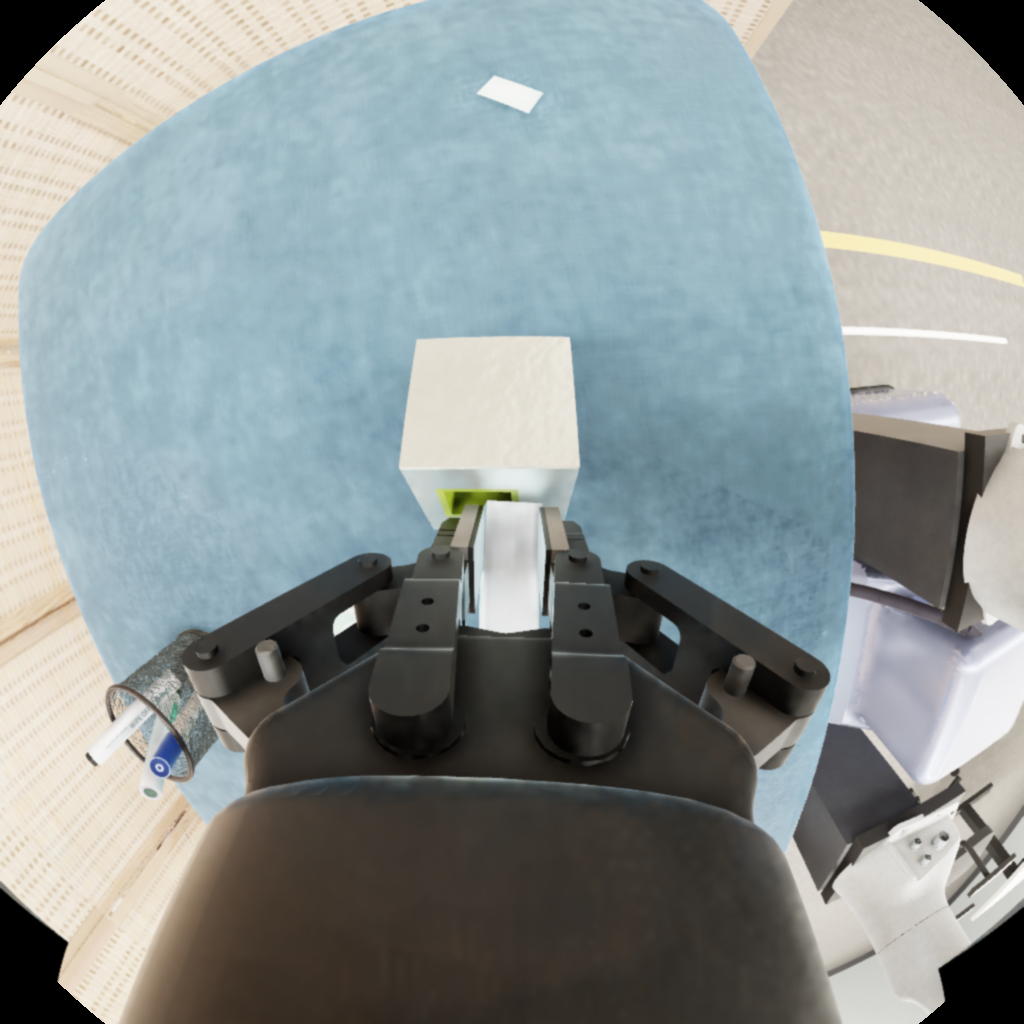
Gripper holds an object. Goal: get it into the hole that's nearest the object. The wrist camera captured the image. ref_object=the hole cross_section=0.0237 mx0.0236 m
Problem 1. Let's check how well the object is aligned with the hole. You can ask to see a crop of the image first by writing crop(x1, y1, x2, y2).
crop(420, 430, 660, 670)
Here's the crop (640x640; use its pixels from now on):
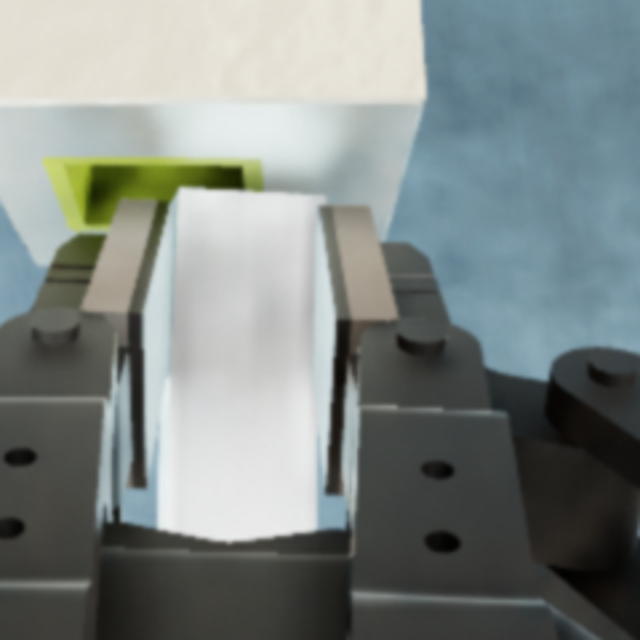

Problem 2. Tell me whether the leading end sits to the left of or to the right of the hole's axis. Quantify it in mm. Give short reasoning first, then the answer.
Leading end at (242, 207), hole at (159, 197)
Gap along the axis ≈ 0.7 mm
Pushed straight in, it lands at (242, 202)
Its miss has a component of 83.0 px right
Scale that way ≈ 7.24 px/mm
Offset = 83.0 / 7.24 = 11.5 mm
Final answer: 11.5 mm right

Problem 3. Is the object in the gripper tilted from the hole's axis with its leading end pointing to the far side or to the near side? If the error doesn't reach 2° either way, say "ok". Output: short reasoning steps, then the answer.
Leading end at (242, 207)
30 mm back along its center line: (241, 420)
If it were straight, that would be at (241, 421)
The difference has a component of 0.4 px to the near side
At about 1.4 px/mm, that's 0.4 / 1.4 = 0.3 mm
Its tail end leans asin(0.3 / 30) = 1° that way, so its leading end points to the far side
Final answer: ok

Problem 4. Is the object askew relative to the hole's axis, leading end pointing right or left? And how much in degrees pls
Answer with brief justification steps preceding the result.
Leading end at (242, 207)
30 mm back along its center line: (241, 420)
If it were straight, that would be at (241, 421)
The difference has a component of 0.7 px right
At about 7.62 px/mm, that's 0.7 / 7.62 = 0.1 mm
Its tail end leans asin(0.1 / 30) = 0° that way
Final answer: 0°

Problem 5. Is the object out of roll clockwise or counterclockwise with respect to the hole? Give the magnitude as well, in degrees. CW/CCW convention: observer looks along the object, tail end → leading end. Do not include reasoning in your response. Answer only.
9° clockwise

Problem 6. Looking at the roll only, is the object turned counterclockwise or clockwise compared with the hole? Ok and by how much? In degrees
9° clockwise

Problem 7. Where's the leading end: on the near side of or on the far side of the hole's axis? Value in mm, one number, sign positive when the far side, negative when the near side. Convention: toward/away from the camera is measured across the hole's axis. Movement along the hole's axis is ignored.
1.5

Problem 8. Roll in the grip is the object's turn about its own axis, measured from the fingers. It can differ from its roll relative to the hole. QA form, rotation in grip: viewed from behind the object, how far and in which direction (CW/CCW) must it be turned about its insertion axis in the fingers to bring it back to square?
9° CCW

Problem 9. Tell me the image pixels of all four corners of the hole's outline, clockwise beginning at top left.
(60, 164), (243, 163), (246, 225), (85, 225)

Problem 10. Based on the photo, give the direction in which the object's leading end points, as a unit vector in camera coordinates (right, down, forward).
[0.00, -0.94, 0.35]

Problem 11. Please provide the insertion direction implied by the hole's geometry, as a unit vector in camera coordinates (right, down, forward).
[0.00, -0.94, 0.34]
